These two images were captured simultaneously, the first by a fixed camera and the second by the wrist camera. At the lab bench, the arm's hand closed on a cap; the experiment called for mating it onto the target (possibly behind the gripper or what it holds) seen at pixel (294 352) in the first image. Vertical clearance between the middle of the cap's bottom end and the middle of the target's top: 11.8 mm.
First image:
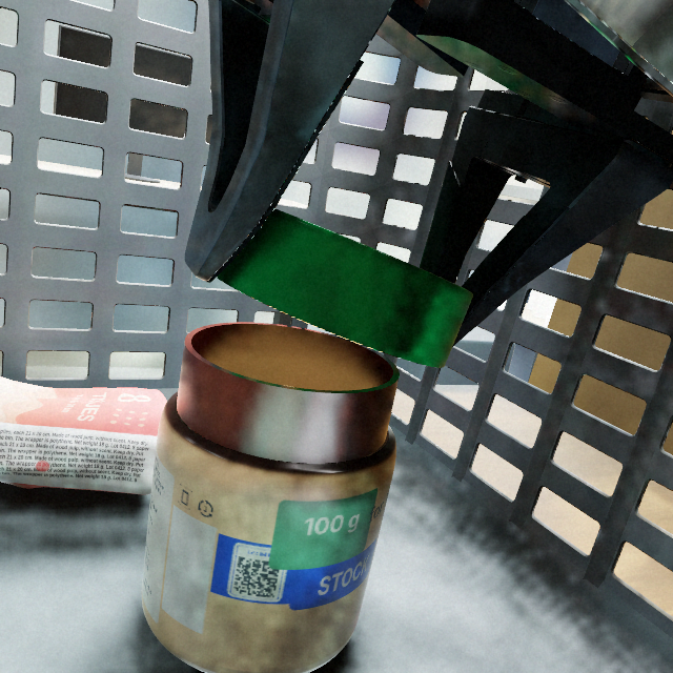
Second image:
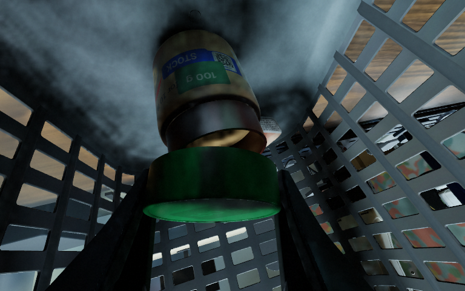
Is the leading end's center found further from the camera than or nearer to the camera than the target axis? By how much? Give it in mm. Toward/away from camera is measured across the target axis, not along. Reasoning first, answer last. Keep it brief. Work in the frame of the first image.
The first image: leading end at (328, 317), target at (294, 352)
The second image: leading end at (214, 175), target at (220, 157)
Let g be the gap along the axis, d the offset away from the first image's camera, and s the offset to the right in the first image
s ≈ 7.4 mm
In the first image it looks 11.0 mm out along the axis: 0.96 g + 0.28 d - 0.01 s = 11.0
In the second image it looks -5.7 mm across the axis (right is positive): -0.56 d - 0.83 s = -5.7
Solving: g = 11.8 mm, d = -0.8 mm
So: nearer, 0.8 mm

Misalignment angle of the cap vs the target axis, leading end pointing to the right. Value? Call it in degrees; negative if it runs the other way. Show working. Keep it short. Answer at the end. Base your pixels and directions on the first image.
Leading end at (328, 317)
20 mm back along its center line: (356, 247)
If it were straight, that would be at (341, 243)
The difference has a component of 15.9 px to the right
At about 3.79 px/mm, that's 15.9 / 3.79 = 4.2 mm
Its back end leans asin(4.2 / 20) = 12° that way, so its leading end points to the left
So: -12

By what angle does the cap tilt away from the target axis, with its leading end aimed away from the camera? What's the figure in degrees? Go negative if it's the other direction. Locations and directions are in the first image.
-7
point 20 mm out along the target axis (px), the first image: (306, 282)
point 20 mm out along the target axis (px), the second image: (229, 188)
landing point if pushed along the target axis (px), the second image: (210, 156)
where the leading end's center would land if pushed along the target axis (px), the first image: (320, 358)
